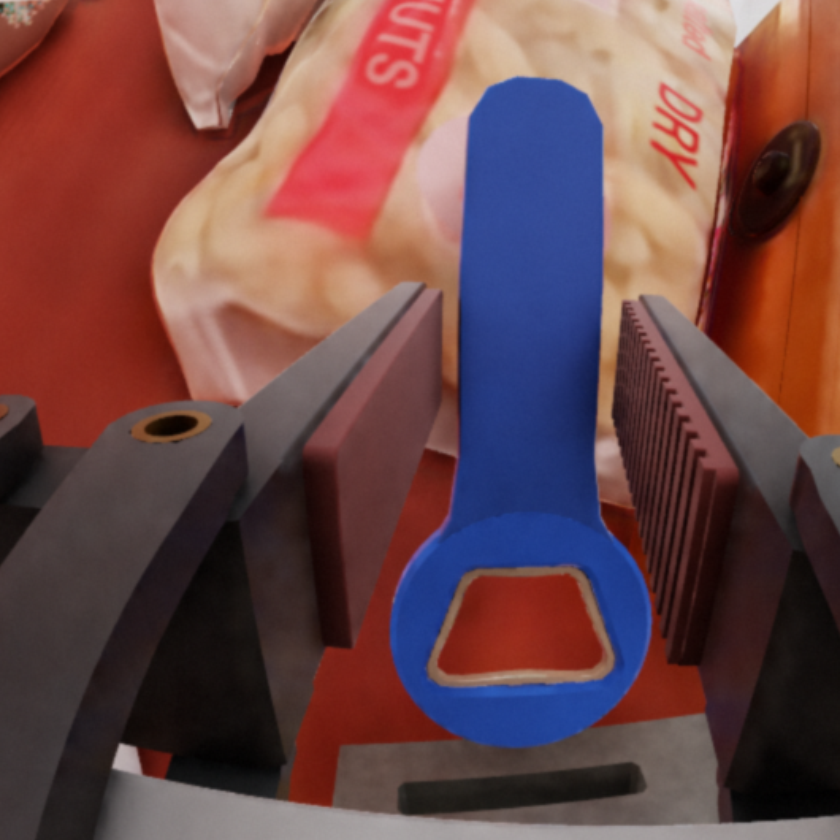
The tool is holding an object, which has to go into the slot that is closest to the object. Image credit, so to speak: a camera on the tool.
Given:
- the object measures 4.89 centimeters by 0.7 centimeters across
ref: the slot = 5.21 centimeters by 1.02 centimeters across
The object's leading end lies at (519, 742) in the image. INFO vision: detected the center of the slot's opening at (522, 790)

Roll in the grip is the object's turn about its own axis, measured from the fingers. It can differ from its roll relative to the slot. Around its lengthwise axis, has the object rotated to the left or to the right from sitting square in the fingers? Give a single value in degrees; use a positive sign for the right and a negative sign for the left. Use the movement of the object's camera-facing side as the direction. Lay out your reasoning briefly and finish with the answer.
Across its leading end, its midline runs from (477, 743) to (562, 739)
Square in the fingers, that would run from (477, 740) to (562, 742)
So it's rolled about 8° to the right
Final answer: 8
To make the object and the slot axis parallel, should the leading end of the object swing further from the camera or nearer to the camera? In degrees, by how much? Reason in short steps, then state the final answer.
Leading end at (519, 742)
50 mm back along its center line: (525, 495)
If it were straight, that would be at (513, 509)
The difference has a component of 17.4 px further from the camera
At about 2.11 px/mm, that's 17.4 / 2.11 = 8.2 mm
Its back end leans asin(8.2 / 50) = 9° that way, so its leading end points nearer to the camera
Final answer: further, 9 degrees
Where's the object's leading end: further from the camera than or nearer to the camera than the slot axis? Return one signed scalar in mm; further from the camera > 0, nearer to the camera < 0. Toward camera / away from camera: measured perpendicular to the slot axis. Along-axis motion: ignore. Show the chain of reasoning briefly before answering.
Leading end at (519, 742), slot at (522, 790)
Gap along the axis ≈ 13.8 mm
Pushed straight in, it lands at (521, 791)
Its miss has a component of 0.8 px nearer to the camera
Scale that way ≈ 3.22 px/mm
Offset = 0.8 / 3.22 = 0.2 mm
Final answer: -0.2
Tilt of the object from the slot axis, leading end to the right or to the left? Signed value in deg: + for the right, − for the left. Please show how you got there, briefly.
Leading end at (519, 742)
50 mm back along its center line: (525, 495)
If it were straight, that would be at (513, 509)
The difference has a component of 12.3 px to the right
At about 5.79 px/mm, that's 12.3 / 5.79 = 2.1 mm
Its back end leans asin(2.1 / 50) = 2° that way, so its leading end points to the left
Final answer: -2
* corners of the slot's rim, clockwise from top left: (398, 782), (637, 761), (649, 791), (397, 815)
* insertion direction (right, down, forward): [0.01, 0.95, 0.31]
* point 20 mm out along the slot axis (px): (519, 717)
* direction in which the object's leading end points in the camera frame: [-0.03, 0.99, 0.14]
